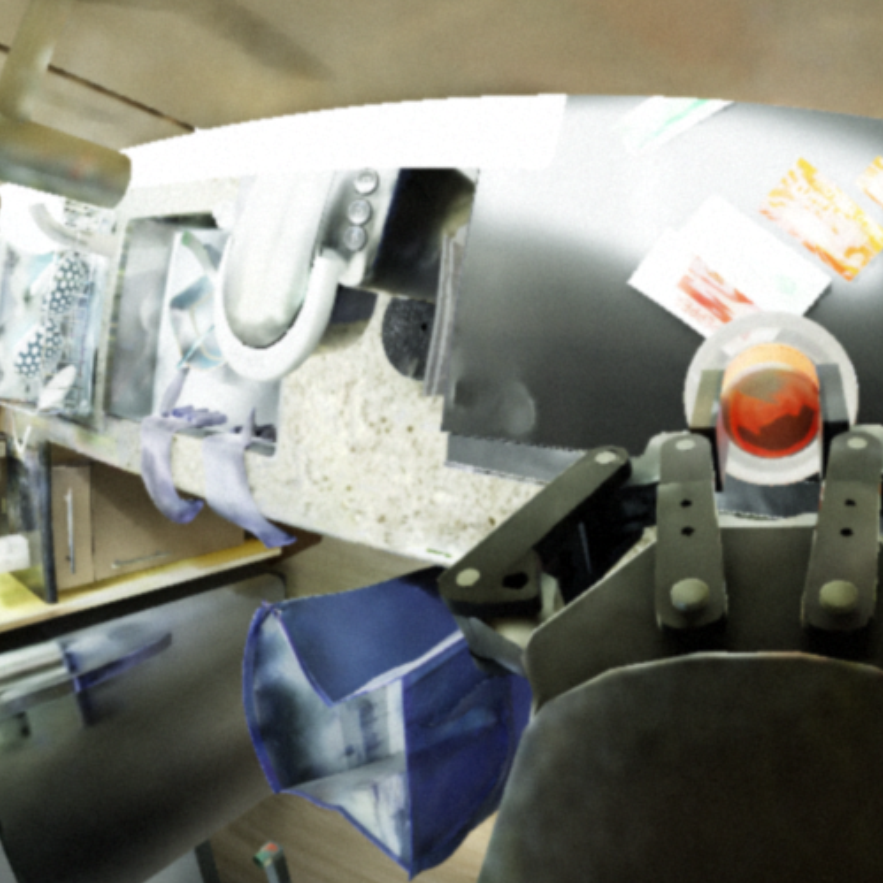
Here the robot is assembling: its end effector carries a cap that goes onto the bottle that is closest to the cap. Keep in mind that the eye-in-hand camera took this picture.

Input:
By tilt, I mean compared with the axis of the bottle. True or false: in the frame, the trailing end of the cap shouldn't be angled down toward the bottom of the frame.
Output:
True

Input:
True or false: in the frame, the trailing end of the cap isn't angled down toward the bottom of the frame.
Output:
False

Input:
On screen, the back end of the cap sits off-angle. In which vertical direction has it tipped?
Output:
Down
